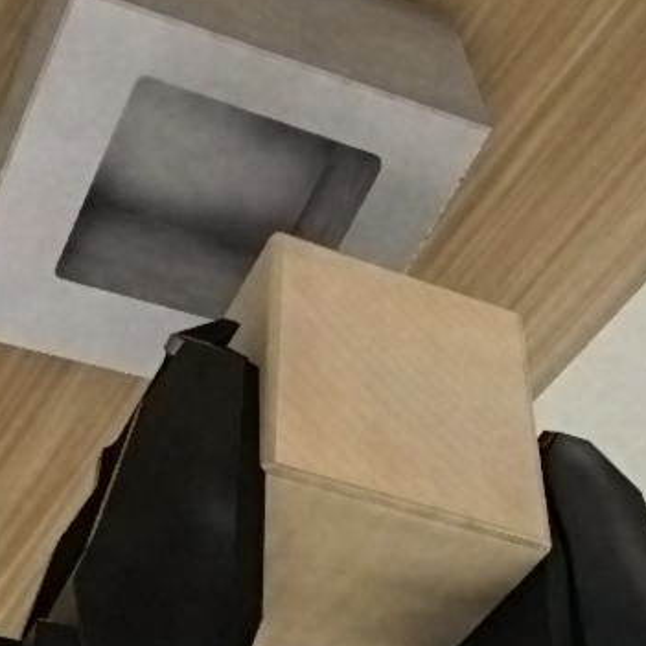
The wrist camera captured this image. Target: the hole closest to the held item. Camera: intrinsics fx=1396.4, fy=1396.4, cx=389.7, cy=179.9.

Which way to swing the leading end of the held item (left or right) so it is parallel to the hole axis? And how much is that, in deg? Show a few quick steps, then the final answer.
Leading end at [348, 355]
20 mm back along its center line: [349, 502]
If it were straight, that would be at [371, 487]
The difference has a component of 22.5 px left
At about 9.71 px/mm, that's 22.5 / 9.71 = 2.3 mm
Its back end leans asin(2.3 / 20) = 7° that way, so its leading end points right
Answer: left, 7 degrees
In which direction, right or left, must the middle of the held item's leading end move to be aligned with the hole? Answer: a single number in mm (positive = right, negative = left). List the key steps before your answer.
Leading end at [348, 355], hole at [219, 216]
Gap along the axis ≈ 22.6 mm
Pushed straight in, it lands at [327, 234]
Its miss has a component of 105.0 px right
Scale that way ≈ 7.99 px/mm
Offset = 105.0 / 7.99 = 13.1 mm
Answer: -13.1
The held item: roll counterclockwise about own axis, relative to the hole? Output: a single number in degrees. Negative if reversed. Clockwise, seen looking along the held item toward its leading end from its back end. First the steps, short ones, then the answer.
Across its leading end, its midline runs from [221, 317] to [467, 391]
Matched to the hole, that would run from [221, 316] to [466, 391]
So it's rolled about 1° counterclockwise
Answer: +1
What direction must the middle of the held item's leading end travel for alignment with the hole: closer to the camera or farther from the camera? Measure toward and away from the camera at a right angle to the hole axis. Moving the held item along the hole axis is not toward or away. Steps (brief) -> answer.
Leading end at [348, 355], hole at [219, 216]
Gap along the axis ≈ 22.6 mm
Pushed straight in, it lands at [327, 234]
Its miss has a component of 31.4 px farther from the camera
Scale that way ≈ 6.31 px/mm
Offset = 31.4 / 6.31 = 5.0 mm
Answer: closer
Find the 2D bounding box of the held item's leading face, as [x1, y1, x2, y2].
[173, 228, 531, 462]
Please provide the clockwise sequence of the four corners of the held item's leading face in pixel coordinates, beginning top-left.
[274, 228], [531, 311], [409, 462], [173, 397]
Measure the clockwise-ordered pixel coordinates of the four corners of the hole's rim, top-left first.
[138, 73], [391, 156], [287, 339], [49, 276]
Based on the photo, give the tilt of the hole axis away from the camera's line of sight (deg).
37 degrees
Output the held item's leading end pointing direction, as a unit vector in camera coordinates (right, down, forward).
[-0.03, -0.67, 0.75]
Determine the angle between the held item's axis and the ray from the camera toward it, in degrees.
49 degrees
